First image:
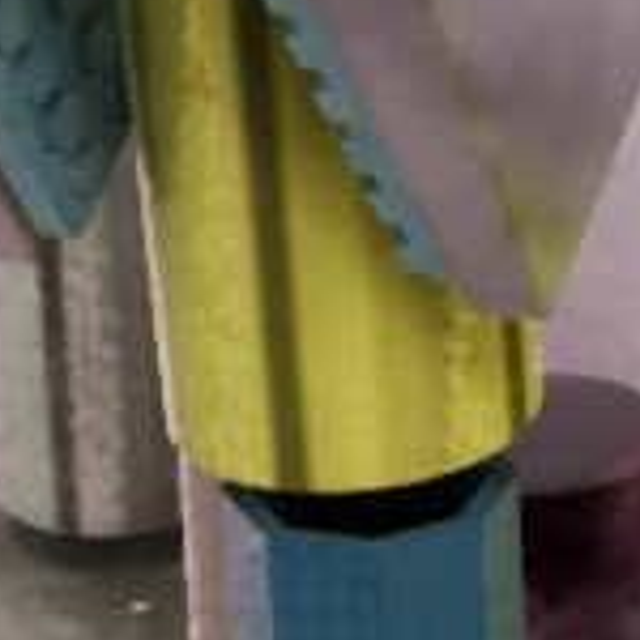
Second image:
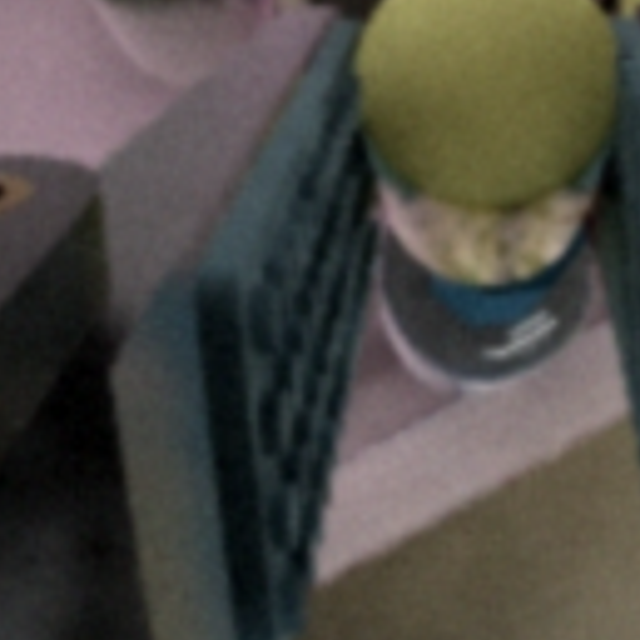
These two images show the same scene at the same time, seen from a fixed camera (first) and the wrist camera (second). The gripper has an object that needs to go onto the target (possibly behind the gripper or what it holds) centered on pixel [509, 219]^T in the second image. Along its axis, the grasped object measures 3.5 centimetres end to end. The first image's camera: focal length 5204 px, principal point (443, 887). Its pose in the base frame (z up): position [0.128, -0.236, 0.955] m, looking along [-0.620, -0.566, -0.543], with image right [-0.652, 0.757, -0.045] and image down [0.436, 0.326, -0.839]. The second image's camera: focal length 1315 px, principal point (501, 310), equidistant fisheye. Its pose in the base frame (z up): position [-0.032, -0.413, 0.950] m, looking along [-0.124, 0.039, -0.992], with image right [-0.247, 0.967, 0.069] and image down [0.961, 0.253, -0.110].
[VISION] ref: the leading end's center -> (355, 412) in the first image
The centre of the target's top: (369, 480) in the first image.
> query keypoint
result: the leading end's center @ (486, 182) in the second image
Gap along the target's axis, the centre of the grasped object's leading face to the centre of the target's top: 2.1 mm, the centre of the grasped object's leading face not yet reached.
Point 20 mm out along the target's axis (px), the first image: (349, 148)
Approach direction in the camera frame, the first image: [0.04, 0.84, 0.54]
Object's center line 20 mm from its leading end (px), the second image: (487, 128)
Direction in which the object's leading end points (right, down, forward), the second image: [-0.02, 0.14, 0.99]
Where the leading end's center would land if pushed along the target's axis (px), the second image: (485, 186)
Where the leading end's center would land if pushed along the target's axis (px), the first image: (357, 445)
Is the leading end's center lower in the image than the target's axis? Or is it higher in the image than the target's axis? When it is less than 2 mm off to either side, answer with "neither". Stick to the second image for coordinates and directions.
Higher
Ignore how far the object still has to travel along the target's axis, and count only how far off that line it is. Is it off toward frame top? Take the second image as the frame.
Yes
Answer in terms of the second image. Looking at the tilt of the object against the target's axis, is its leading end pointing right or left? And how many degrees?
Right, 3 degrees
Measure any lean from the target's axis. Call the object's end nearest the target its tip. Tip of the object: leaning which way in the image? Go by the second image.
Right
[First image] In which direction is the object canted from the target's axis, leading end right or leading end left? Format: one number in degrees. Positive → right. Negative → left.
+2
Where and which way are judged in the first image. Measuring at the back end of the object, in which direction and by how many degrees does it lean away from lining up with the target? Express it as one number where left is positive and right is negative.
+2°
